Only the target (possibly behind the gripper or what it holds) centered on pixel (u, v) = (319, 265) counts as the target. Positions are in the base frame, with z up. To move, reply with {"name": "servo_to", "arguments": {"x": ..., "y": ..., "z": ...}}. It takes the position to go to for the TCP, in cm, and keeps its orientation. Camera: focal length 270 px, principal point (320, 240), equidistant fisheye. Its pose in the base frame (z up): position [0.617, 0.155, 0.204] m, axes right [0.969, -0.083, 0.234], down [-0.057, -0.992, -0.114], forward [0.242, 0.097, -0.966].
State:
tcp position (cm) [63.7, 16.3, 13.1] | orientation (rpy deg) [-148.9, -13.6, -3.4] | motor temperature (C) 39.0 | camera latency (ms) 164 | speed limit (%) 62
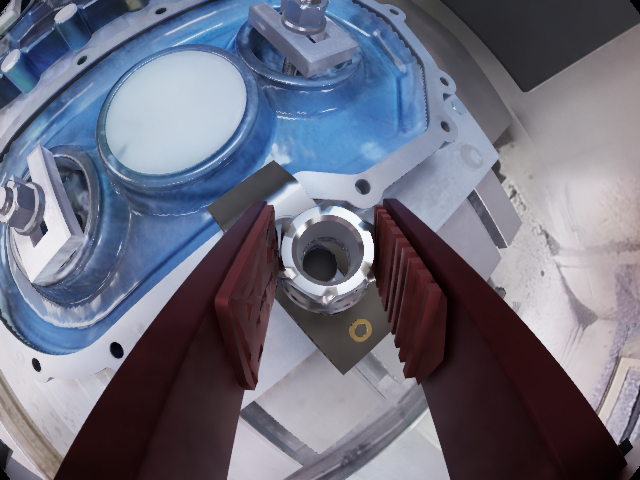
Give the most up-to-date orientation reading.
[-148.9, -13.6, -3.4]

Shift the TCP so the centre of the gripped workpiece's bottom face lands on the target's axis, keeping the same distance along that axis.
{"name": "servo_to", "arguments": {"x": 63.6, "y": 16.3, "z": 13.1}}

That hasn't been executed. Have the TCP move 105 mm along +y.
{"name": "servo_to", "arguments": {"x": 63.7, "y": 26.8, "z": 13.1}}
